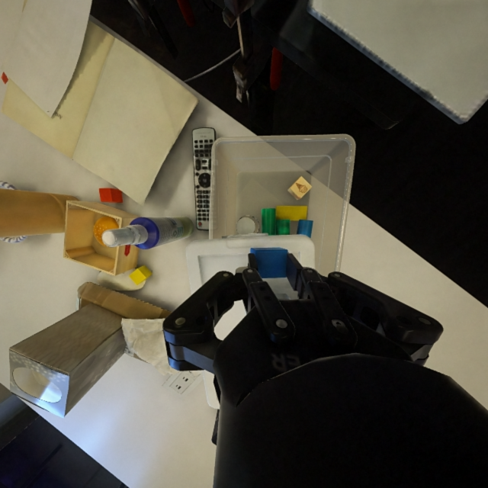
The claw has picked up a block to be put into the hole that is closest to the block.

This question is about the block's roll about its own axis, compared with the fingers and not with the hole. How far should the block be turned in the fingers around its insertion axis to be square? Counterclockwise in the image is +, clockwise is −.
-7.3°

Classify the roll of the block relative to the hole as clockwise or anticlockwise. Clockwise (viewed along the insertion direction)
Anticlockwise

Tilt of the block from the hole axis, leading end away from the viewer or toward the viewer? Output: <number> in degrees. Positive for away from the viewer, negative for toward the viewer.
-2.3

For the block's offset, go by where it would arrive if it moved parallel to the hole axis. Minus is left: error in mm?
-6.7 mm

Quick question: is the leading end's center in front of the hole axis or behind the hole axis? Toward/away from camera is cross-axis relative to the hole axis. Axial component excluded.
Behind

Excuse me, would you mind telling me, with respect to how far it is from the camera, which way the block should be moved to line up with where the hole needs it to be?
Nearer the camera

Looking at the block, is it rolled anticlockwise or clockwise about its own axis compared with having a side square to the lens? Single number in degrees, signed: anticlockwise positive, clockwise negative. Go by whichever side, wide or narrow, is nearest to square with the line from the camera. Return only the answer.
17.8

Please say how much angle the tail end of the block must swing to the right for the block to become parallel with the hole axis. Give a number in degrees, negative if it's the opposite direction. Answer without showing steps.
-0.1

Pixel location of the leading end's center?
[267, 275]

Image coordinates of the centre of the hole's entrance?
[273, 297]

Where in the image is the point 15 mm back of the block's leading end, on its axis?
[268, 262]

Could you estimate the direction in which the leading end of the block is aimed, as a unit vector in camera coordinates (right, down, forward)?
[-0.02, 0.99, 0.14]

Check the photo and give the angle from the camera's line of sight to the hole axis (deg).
62.1°

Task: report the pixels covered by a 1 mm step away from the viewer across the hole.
0.5

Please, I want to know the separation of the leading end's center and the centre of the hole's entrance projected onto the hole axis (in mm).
21.9 mm

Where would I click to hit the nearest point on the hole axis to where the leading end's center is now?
[273, 278]

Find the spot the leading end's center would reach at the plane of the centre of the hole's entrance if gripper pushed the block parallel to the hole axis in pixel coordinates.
[266, 294]
